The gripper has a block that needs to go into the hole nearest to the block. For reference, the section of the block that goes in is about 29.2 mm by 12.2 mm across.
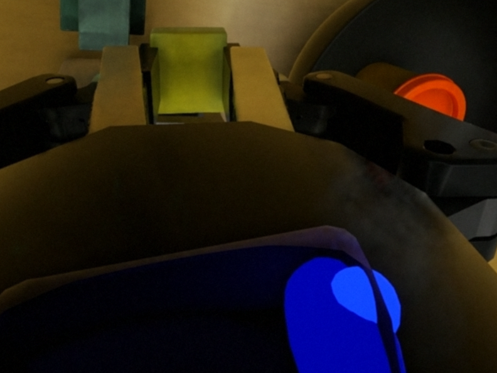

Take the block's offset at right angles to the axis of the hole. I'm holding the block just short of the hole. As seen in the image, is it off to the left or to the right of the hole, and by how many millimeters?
To the right, 10.2 mm

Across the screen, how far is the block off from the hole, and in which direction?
10.2 mm to the right

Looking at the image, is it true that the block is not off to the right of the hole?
No

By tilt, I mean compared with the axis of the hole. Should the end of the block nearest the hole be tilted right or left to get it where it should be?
left

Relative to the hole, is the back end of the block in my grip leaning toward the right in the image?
No

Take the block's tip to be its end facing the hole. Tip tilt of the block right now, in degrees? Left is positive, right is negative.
-5°

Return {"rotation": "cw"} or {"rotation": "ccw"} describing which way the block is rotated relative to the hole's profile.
{"rotation": "cw"}

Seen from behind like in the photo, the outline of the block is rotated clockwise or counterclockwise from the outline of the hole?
clockwise

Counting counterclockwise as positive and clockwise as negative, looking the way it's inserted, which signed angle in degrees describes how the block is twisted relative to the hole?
-8°

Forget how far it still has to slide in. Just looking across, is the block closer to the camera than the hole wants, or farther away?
closer

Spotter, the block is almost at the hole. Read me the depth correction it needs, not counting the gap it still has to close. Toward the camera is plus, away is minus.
-10.1 mm

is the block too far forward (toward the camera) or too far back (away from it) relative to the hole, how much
too far forward, 10.1 mm
